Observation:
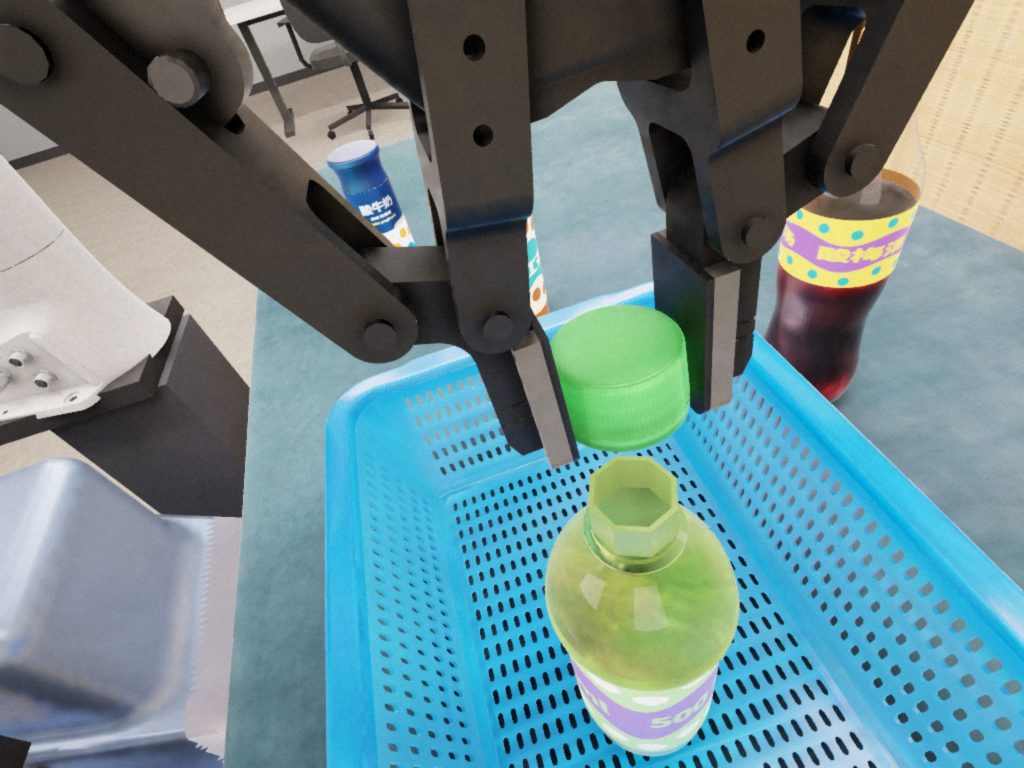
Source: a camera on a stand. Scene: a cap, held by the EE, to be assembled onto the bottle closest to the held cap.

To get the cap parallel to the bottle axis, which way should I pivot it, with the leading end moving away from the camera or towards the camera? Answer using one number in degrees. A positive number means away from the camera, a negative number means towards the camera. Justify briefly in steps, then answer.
If it were straight, the cap would be seen about 41° from end-on
It's seen about 45° from end-on
Its upper end leans 45 - 41 = 4° away from the camera, so its leading end points towards the camera
Answer: +4
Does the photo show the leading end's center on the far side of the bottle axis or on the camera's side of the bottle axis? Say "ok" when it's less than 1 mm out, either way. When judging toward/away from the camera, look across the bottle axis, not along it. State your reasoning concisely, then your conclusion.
Leading end at [621, 402], bottle at [632, 491]
Gap along the axis ≈ 32.1 mm
Pushed straight on, it lands at [626, 478]
Its miss has a component of 13.7 px away from the camera
Scale that way ≈ 3.12 px/mm
Offset = 13.7 / 3.12 = 4.4 mm
Answer: far side
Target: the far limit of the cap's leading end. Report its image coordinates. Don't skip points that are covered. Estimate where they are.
[618, 359]
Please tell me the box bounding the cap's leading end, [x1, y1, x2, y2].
[556, 359, 689, 452]
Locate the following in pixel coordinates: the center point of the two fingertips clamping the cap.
[620, 393]
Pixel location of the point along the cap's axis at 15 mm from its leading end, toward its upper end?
[614, 353]
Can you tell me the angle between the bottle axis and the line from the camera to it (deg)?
32 deg
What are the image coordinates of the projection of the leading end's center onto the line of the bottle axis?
[628, 416]
